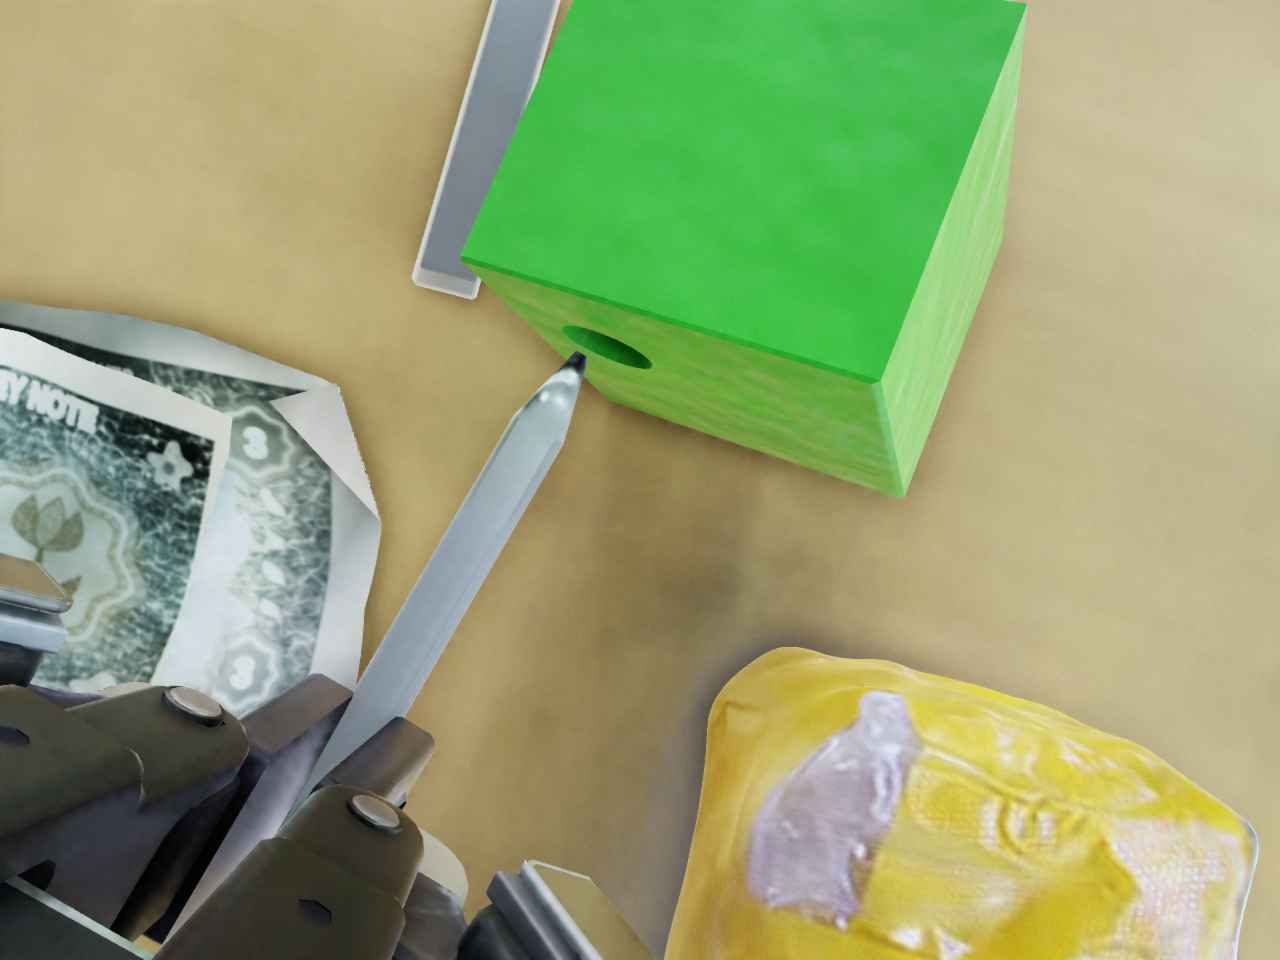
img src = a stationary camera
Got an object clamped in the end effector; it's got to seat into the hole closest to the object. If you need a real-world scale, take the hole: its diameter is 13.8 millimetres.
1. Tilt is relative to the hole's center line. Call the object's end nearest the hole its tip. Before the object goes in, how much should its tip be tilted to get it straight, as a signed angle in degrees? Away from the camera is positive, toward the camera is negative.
+4.8°

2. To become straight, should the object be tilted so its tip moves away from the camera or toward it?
It should be tilted so its tip moves away from the camera.

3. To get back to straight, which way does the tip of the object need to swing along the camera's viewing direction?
Away from the camera

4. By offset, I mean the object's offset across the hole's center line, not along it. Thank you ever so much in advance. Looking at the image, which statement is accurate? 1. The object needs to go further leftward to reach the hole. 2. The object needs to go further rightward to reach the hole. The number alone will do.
2

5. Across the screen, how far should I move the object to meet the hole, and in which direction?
3 mm to the right

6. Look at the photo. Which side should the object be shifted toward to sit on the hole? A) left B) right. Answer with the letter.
B

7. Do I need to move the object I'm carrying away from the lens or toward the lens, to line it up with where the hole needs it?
I need to move it away from the lens.

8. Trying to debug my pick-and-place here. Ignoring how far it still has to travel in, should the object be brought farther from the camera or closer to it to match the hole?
Farther

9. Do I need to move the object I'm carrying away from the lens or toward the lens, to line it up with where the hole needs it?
I need to move it away from the lens.

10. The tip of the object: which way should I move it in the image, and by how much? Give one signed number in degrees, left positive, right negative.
6.7°

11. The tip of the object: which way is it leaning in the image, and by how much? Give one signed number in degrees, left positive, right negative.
-6.7°
